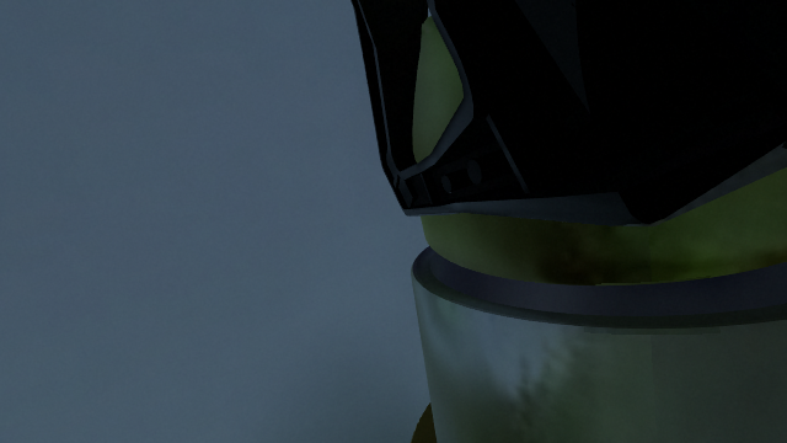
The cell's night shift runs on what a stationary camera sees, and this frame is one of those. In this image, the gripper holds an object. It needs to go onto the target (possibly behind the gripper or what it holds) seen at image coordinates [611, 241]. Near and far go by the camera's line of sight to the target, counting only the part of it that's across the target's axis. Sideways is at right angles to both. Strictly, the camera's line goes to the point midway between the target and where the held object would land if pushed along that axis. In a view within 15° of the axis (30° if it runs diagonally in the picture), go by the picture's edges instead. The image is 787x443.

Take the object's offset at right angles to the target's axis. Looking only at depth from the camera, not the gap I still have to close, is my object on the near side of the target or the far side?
It's on the far side.

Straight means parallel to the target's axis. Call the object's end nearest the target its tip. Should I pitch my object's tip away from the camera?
No.
